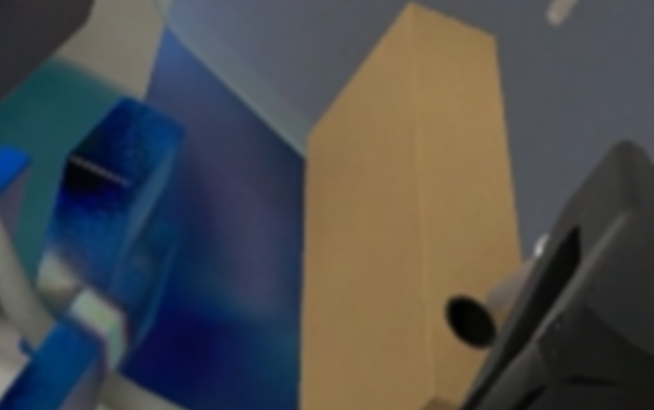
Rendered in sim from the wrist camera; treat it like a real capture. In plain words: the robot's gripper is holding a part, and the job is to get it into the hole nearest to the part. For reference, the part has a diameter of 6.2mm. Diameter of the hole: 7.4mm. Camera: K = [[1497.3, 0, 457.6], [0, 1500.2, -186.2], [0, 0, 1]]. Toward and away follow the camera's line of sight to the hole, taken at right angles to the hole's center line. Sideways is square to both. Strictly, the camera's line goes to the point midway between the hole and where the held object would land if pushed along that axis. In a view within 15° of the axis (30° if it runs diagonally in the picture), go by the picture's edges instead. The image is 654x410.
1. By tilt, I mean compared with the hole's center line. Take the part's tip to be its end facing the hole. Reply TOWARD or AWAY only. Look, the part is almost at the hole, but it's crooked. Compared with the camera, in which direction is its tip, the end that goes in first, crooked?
AWAY
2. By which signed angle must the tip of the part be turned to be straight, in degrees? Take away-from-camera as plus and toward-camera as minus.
-12°
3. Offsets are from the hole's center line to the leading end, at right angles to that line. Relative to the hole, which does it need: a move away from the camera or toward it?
toward
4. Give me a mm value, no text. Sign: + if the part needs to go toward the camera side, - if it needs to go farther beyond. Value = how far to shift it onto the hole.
3.1
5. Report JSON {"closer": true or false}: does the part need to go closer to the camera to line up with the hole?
{"closer": true}
